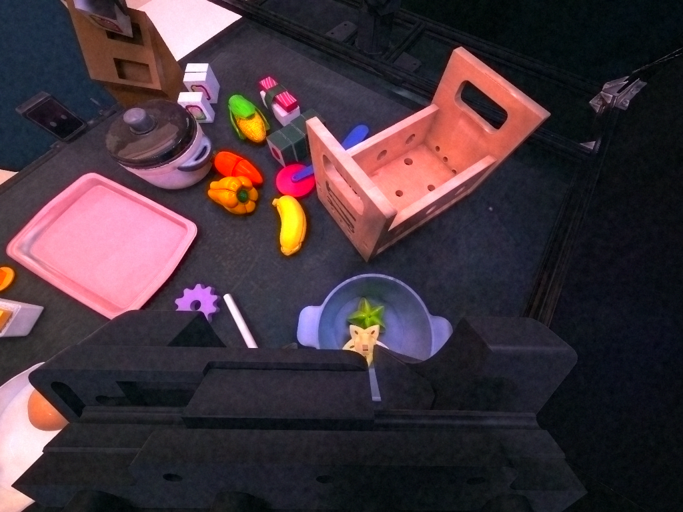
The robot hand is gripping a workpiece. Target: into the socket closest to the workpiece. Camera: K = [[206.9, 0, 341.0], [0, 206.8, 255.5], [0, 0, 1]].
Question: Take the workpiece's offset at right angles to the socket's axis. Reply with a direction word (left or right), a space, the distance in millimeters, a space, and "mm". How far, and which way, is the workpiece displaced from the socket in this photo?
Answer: left 7 mm
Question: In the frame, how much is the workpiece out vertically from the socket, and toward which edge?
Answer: 6 mm, toward the top edge
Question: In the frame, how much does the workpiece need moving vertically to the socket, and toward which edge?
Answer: 6 mm, toward the bottom edge
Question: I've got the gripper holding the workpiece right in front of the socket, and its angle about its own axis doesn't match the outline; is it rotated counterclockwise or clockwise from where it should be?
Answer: It's rotated 5° clockwise from where it should be.
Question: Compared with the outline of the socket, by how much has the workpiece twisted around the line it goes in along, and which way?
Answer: Clockwise, 5°.
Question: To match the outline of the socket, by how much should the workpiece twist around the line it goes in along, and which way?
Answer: Anticlockwise, 5°.
